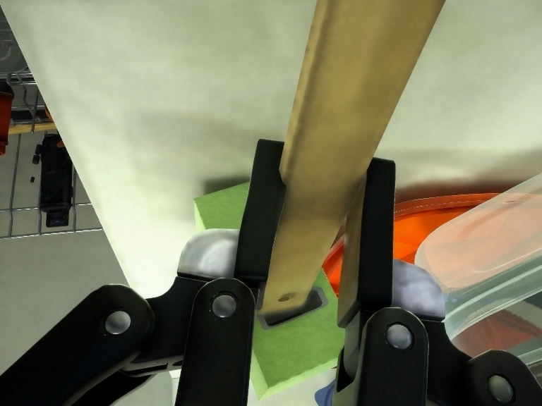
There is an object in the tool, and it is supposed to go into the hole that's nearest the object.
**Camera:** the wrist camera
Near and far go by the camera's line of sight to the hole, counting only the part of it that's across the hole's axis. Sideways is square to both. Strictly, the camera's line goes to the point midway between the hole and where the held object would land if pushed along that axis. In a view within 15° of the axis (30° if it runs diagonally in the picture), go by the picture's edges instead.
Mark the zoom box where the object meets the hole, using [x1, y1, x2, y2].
[210, 200, 360, 350]
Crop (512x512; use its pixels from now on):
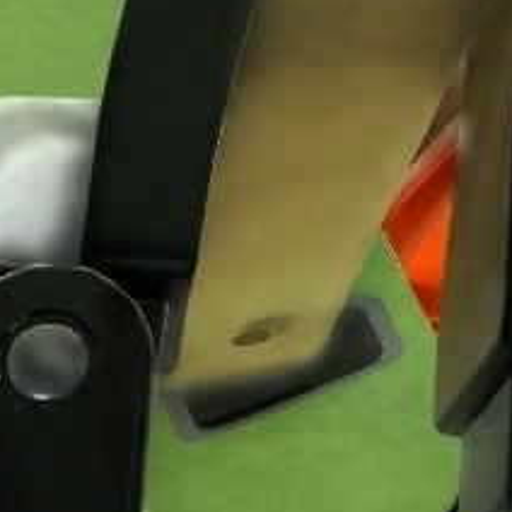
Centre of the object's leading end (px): [220, 358]
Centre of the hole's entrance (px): [281, 365]
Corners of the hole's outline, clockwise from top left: [172, 371], [359, 298], [388, 359], [199, 435]
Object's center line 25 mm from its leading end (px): [245, 285]
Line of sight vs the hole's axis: 19°
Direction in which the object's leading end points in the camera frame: [-0.10, 0.51, 0.85]
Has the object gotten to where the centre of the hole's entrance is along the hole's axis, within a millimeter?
Yes
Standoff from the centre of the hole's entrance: 0.4 mm
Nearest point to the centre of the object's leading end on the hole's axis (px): [282, 364]
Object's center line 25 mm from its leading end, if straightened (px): [246, 290]
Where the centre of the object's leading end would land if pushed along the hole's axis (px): [220, 359]
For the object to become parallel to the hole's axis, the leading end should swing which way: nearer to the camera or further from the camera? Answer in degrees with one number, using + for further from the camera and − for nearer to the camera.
+1
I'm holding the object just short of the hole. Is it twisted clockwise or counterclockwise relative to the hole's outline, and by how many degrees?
Clockwise, 12 degrees.
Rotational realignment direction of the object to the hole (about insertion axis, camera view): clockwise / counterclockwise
counterclockwise
